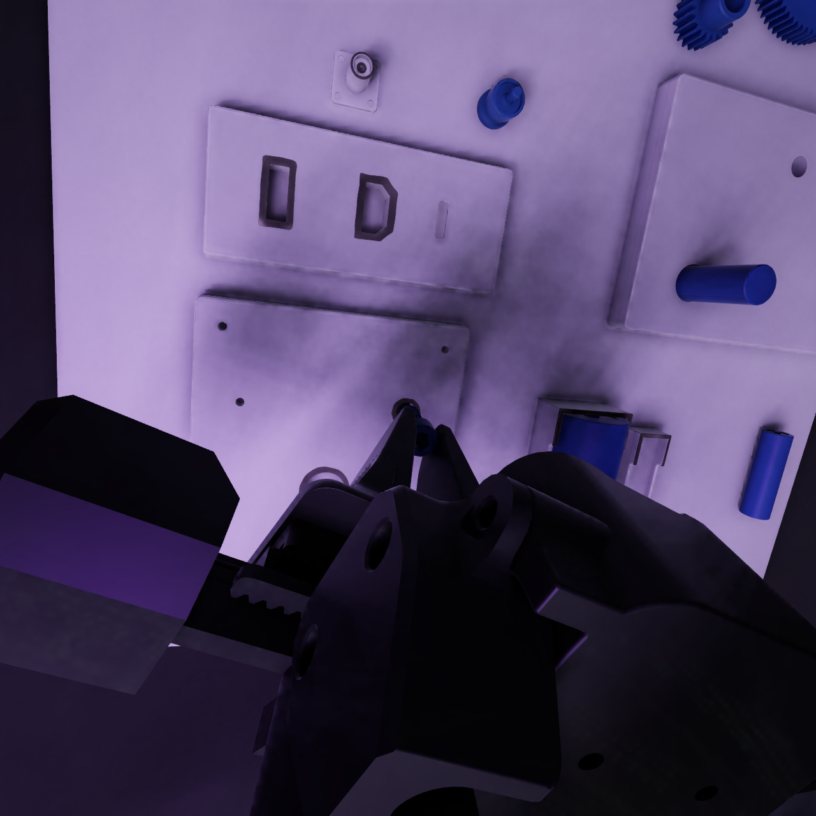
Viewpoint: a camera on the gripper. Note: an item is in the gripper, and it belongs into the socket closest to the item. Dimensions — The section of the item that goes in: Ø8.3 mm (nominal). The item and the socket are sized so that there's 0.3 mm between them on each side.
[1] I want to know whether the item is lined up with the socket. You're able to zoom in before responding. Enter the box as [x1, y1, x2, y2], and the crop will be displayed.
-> [350, 340, 450, 440]
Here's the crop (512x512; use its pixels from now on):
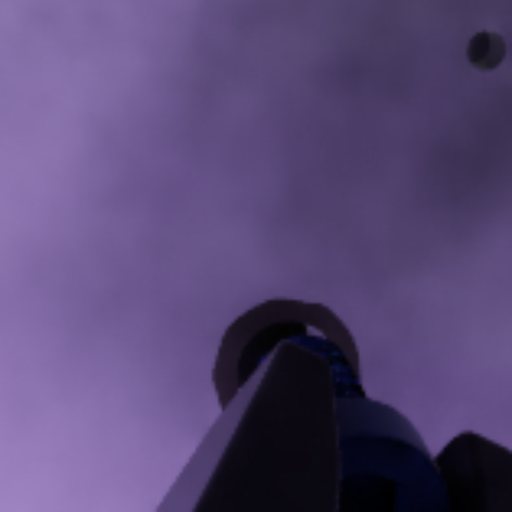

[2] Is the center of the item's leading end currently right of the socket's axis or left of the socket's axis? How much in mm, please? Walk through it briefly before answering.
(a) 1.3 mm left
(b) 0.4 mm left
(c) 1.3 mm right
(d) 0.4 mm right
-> Leading end at [301, 379], socket at [287, 371]
Gap along the axis ≈ 10.0 mm
Pushed straight in, it lands at [272, 349]
Its miss has a component of 14.8 px left
Scale that way ≈ 11.44 px/mm
Offset = 14.8 / 11.44 = 1.3 mm
Final answer: a

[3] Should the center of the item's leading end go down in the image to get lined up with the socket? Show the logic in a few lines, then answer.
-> Leading end at [301, 379], socket at [287, 371]
Gap along the axis ≈ 10.0 mm
Pushed straight in, it lands at [272, 349]
Its miss has a component of 22.9 px up in the image
Scale that way ≈ 11.37 px/mm
Offset = 22.9 / 11.37 = 2.0 mm
Final answer: Yes

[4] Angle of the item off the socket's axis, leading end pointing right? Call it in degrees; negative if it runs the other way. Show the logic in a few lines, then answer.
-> Leading end at [301, 379]
20 mm back along its center line: [338, 470]
If it were straight, that would be at [369, 448]
The difference has a component of 29.7 px left
At about 13.09 px/mm, that's 29.7 / 13.09 = 2.3 mm
Its back end leans asin(2.3 / 20) = 7° that way, so its leading end points right
Final answer: 7

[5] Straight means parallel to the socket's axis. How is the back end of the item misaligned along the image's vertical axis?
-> Tilted down

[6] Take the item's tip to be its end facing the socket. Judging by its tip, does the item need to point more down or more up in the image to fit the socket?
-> down
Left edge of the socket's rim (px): [236, 374]
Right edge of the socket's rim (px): [337, 368]
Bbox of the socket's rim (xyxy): [236, 320, 337, 421]
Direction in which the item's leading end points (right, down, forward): [-0.13, -0.33, 0.94]
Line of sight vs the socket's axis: 20°
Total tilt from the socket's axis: 8°
